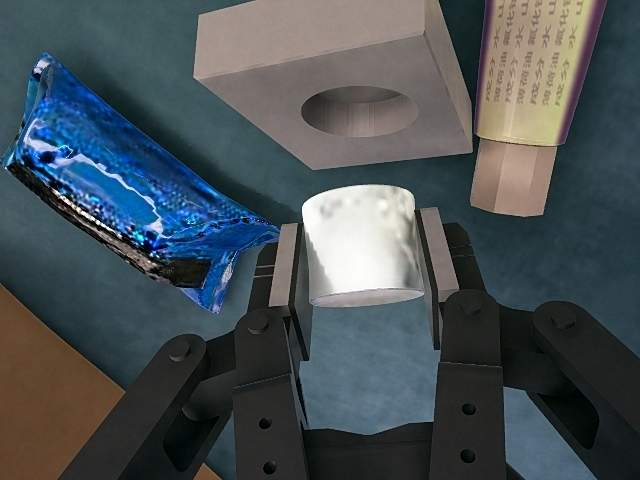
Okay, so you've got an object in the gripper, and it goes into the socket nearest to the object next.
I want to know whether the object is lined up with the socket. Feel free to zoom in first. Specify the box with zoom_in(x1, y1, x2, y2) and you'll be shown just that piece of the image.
zoom_in(170, 0, 560, 390)
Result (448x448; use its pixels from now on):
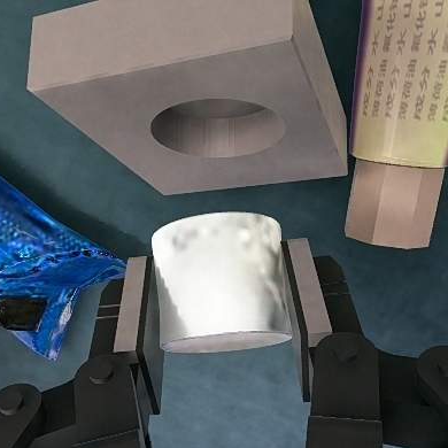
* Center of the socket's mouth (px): (217, 131)
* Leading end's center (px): (215, 233)
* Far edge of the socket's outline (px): (216, 157)
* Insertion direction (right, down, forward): [0.03, -0.98, 0.20]
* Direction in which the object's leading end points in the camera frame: [-0.07, -0.97, 0.24]
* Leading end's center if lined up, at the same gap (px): (215, 227)
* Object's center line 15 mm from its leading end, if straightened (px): (214, 288)
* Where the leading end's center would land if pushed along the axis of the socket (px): (217, 140)

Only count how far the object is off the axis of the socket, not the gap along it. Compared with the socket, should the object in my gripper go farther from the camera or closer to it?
It should go closer to the camera.

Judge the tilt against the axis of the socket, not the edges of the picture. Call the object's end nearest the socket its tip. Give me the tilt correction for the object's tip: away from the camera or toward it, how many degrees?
Toward the camera, 2°

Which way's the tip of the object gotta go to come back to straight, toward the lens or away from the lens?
Toward

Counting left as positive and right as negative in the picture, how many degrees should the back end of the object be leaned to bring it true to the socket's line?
6°

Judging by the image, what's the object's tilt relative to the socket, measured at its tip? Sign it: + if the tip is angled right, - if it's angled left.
-6°
